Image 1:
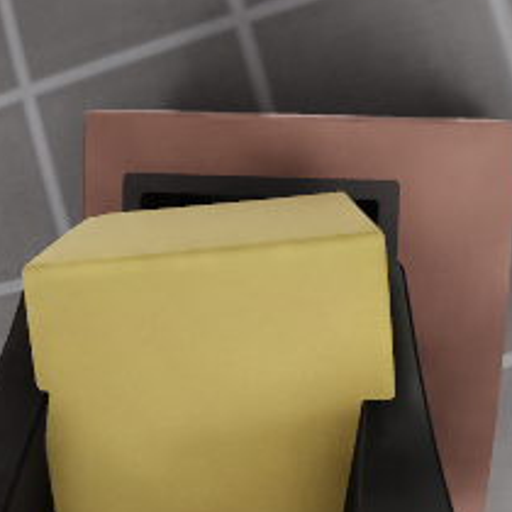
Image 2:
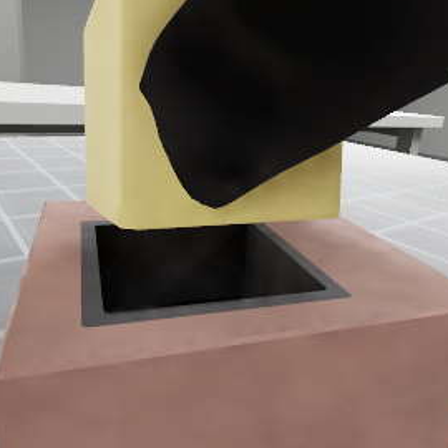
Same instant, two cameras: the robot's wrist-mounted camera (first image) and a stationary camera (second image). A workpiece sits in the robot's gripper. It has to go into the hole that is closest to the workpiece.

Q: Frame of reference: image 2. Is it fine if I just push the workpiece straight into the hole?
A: No. Swing the workpiece's tail end 3 degrees to the right and 11 degrees nearer to the camera, pivoting on its leading end. Turn it 6 degrees clockwise, as seen from its tail end. Move the workpiece 1.6 mm further from the camera. Then push it straight in.
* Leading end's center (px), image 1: (227, 328)
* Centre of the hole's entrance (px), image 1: (252, 315)
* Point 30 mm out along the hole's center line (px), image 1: (196, 379)
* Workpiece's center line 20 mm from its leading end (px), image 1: (220, 375)
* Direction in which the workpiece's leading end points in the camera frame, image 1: [0.05, 0.01, 1.00]
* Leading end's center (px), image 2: (199, 211)
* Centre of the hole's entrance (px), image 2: (196, 253)
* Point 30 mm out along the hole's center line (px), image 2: (206, 89)
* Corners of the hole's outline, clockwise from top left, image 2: (95, 224), (249, 219), (328, 290), (100, 314)
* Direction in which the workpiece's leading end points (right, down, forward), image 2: [-0.01, 1.00, 0.09]
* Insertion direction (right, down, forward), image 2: [-0.08, 0.96, 0.27]
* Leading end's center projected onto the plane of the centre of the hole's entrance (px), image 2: (197, 256)
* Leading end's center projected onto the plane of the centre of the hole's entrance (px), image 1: (241, 312)
